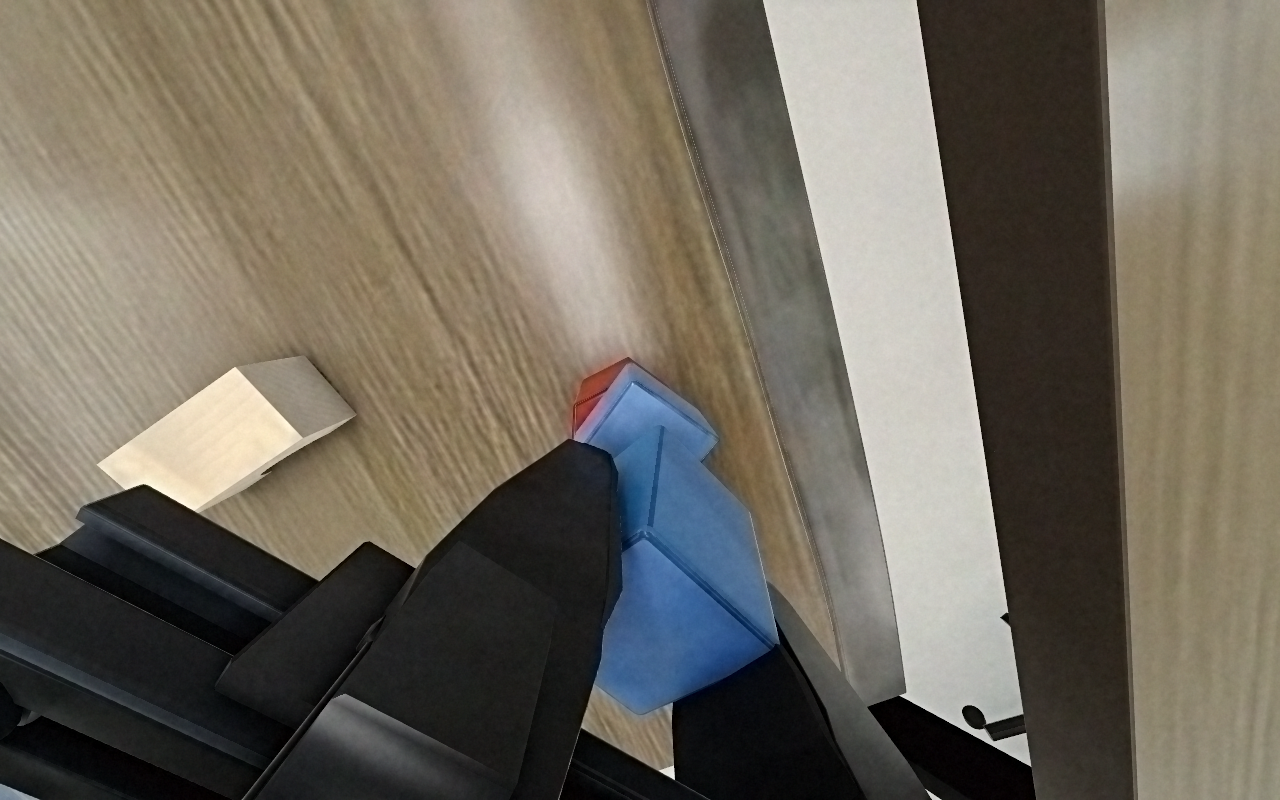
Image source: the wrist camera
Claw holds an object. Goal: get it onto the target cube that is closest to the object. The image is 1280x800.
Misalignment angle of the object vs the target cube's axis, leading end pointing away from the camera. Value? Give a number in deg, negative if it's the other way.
-7
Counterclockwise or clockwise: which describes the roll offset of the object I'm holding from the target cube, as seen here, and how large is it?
Clockwise, 9°.
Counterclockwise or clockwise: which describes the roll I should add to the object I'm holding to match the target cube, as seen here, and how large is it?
Counterclockwise, 9°.
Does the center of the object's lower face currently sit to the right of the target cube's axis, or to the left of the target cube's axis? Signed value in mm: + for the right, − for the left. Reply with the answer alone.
0.7
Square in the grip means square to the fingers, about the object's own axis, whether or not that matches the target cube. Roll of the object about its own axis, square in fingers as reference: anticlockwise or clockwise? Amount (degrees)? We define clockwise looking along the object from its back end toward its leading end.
clockwise, 8°
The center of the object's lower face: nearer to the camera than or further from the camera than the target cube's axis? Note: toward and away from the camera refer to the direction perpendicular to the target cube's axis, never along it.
further
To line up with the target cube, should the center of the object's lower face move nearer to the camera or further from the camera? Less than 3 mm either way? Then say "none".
nearer
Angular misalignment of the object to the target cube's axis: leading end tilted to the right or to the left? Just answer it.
right
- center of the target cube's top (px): [642, 455]
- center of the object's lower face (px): [655, 507]
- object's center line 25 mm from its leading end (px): [644, 611]
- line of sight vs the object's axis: 39°
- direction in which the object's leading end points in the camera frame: [0.11, -0.39, 0.91]
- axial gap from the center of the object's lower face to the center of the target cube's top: 15.5 mm
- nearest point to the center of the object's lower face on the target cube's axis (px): [648, 484]
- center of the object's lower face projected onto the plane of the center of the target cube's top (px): [649, 475]
